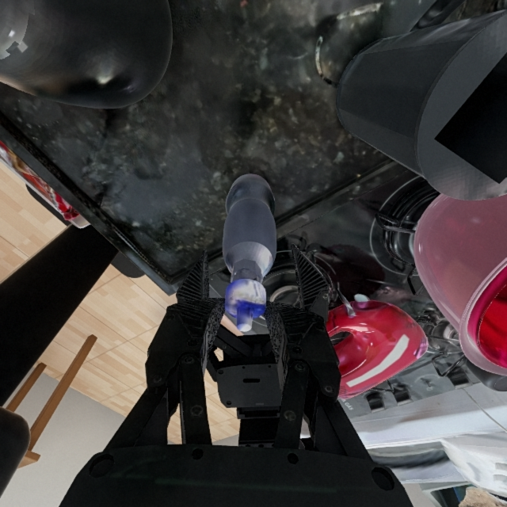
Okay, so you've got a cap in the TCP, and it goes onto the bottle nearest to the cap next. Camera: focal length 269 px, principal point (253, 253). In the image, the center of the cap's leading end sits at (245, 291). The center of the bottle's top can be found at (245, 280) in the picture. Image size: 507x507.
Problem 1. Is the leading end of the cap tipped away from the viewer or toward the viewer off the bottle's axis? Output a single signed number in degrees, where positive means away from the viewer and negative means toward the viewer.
-8

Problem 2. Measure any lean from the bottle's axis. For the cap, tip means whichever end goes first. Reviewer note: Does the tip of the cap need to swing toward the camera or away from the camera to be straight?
The tip needs to swing 8° away from the camera.

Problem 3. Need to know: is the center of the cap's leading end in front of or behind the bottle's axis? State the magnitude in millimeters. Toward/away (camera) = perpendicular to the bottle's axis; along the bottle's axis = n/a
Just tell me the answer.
0 mm

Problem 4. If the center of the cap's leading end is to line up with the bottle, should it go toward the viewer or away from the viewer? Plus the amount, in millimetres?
0 mm
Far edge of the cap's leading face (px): (245, 304)
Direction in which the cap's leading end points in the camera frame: [0.02, -0.66, 0.75]
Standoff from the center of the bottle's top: 13 mm
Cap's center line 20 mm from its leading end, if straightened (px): (245, 311)
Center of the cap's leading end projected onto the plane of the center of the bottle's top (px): (246, 280)
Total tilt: 8°
